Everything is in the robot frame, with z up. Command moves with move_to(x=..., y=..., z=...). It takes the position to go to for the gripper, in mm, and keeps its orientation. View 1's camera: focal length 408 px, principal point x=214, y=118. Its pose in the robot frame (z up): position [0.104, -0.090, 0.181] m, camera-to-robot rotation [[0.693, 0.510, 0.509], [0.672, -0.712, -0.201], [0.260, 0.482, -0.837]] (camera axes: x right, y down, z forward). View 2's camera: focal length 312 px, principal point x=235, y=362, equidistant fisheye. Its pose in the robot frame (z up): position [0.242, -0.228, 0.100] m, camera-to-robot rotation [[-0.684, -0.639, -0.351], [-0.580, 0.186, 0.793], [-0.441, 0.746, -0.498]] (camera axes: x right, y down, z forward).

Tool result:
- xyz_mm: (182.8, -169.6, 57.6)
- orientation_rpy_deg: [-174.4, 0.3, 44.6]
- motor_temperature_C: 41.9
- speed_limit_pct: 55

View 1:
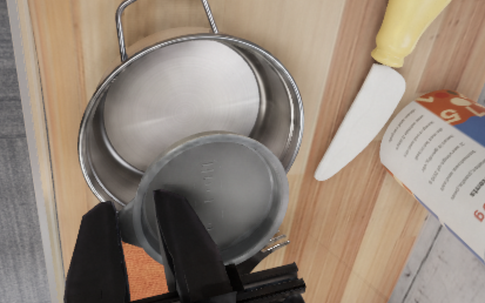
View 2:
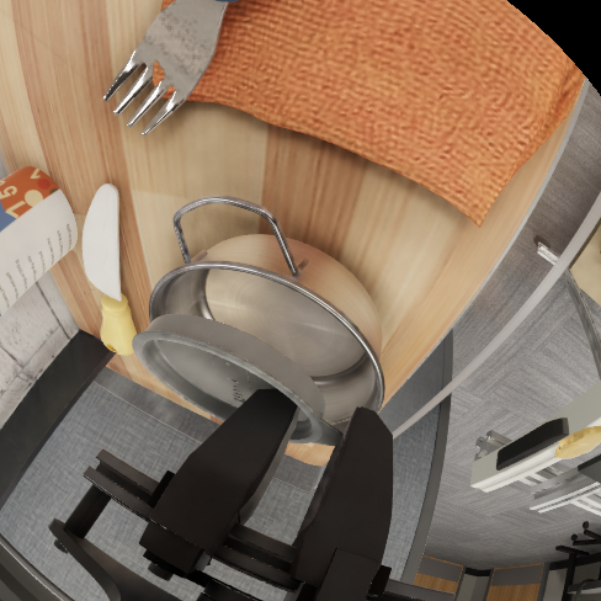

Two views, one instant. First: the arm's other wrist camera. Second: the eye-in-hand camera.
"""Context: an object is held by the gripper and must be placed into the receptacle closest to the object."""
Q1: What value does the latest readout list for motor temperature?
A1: 41.9 C

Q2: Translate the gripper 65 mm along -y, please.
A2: move_to(x=182.8, y=-234.6, z=57.6)

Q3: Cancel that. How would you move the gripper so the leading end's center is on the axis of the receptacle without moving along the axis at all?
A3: move_to(x=170.7, y=-158.2, z=57.6)
